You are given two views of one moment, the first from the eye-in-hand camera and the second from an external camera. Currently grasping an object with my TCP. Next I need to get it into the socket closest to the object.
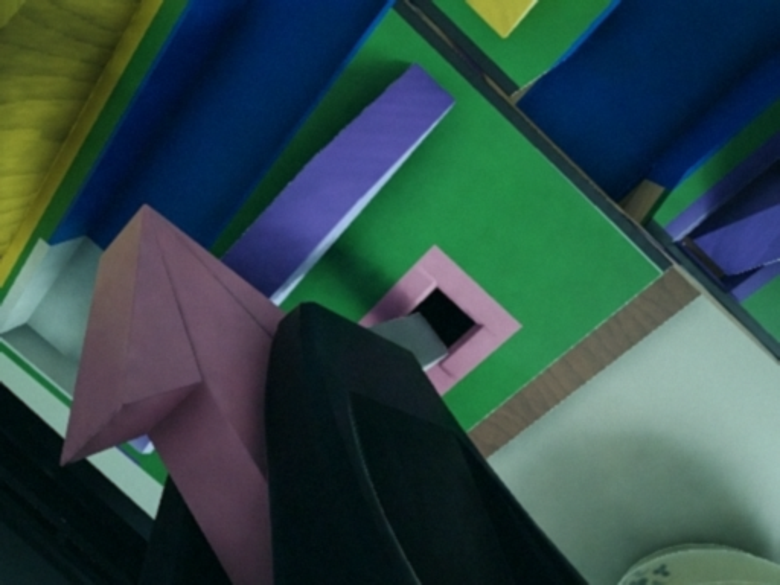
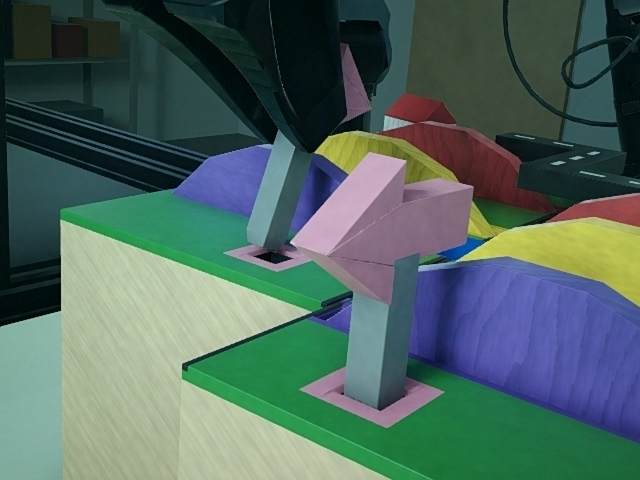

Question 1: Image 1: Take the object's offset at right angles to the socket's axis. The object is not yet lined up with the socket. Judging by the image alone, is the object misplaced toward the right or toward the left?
Toward the left

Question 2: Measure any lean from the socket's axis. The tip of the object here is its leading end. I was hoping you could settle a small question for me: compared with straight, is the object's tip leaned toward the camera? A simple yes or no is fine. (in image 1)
No

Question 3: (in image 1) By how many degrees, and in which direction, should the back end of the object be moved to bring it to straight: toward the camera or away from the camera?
11°, away from the camera

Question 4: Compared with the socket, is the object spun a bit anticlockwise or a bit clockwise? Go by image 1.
clockwise

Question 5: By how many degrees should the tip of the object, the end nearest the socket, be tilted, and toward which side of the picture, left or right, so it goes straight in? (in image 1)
15° to the left

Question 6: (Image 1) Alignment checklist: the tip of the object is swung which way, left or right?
right

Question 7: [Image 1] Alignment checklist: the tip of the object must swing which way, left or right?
left

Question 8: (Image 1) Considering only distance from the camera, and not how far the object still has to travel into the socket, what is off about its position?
It is too far from the camera

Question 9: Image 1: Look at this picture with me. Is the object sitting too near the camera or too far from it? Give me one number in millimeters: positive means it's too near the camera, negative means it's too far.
-4 mm
